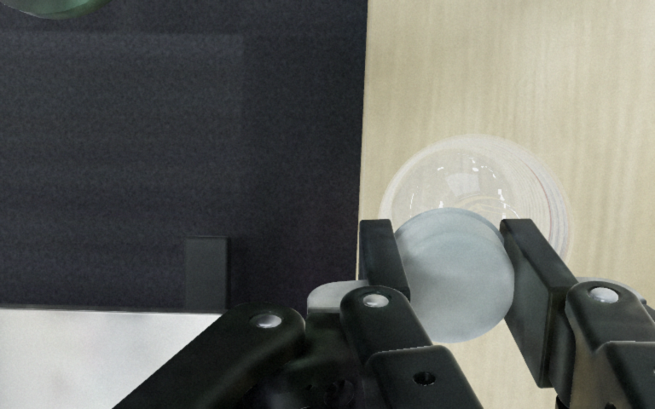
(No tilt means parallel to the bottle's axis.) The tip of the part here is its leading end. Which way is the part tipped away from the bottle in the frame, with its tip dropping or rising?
rising

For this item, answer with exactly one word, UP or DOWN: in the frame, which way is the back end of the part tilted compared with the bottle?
DOWN

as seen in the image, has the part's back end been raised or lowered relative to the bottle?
it's been lowered.

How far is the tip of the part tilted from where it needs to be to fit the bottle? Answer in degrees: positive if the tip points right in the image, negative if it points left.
-8°

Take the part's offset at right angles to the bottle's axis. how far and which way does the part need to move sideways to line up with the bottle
12.3 mm right

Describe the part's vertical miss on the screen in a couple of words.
Too far down
